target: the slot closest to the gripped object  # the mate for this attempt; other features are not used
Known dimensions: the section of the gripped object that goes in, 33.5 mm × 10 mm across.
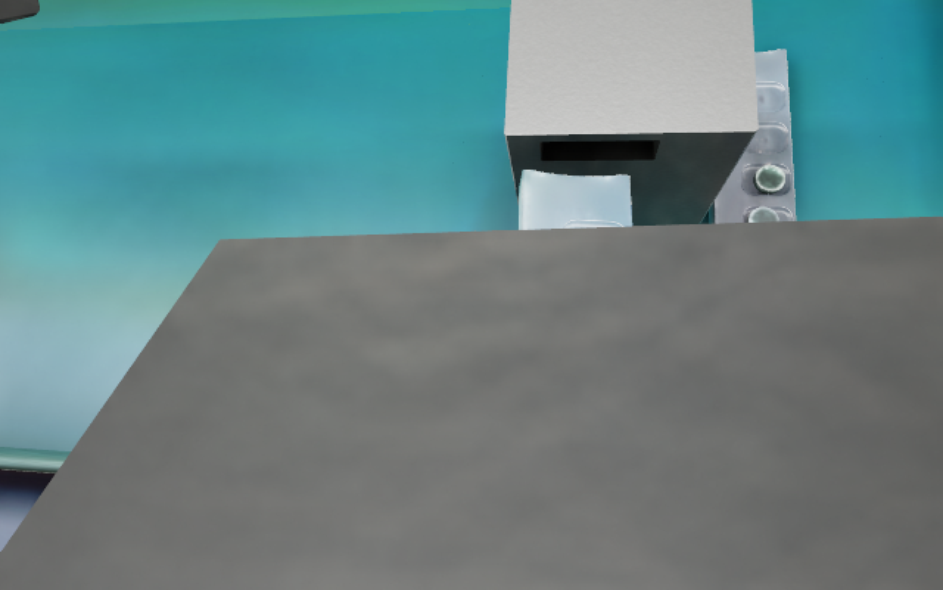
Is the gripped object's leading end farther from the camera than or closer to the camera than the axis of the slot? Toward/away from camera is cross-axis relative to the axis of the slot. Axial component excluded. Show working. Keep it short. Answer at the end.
Leading end at [573, 180], slot at [597, 151]
Gap along the axis ≈ 11.1 mm
Pushed straight in, it lands at [574, 147]
Its miss has a component of 3.8 px closer to the camera
Scale that way ≈ 1.43 px/mm
Offset = 3.8 / 1.43 = 2.7 mm
Final answer: closer

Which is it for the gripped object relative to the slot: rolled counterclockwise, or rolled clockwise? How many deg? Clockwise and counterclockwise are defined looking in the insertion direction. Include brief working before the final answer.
Across its leading end, its midline runs from [520, 177] to [625, 182]
Matched to the slot, that would run from [520, 181] to [627, 177]
So it's rolled about 10° clockwise
Final answer: clockwise, 10°

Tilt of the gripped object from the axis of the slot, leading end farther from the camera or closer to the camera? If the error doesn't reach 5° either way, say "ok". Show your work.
Leading end at [573, 180]
10 mm back along its center line: [573, 207]
If it were straight, that would be at [572, 209]
The difference has a component of 1.6 px closer to the camera
At about 1.18 px/mm, that's 1.6 / 1.18 = 1.4 mm
Its back end leans asin(1.4 / 10) = 8° that way, so its leading end points farther from the camera
Final answer: farther

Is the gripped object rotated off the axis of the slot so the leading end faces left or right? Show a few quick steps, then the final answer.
Leading end at [573, 180]
10 mm back along its center line: [573, 207]
If it were straight, that would be at [572, 209]
The difference has a component of 1.3 px right
At about 3.24 px/mm, that's 1.3 / 3.24 = 0.4 mm
Its back end leans asin(0.4 / 10) = 2° that way, so its leading end points left
Final answer: left

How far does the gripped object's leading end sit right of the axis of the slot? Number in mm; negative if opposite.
-7.6

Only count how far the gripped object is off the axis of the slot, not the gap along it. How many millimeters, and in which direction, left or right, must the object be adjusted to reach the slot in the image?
7.6 mm, right

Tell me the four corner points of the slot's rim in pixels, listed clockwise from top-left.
[539, 141], [660, 140], [654, 160], [540, 161]

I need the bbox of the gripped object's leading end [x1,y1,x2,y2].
[519, 168, 630, 190]

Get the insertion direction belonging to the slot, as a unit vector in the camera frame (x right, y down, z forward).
[0.06, -0.97, 0.23]

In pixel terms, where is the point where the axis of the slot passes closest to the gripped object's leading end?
[597, 183]
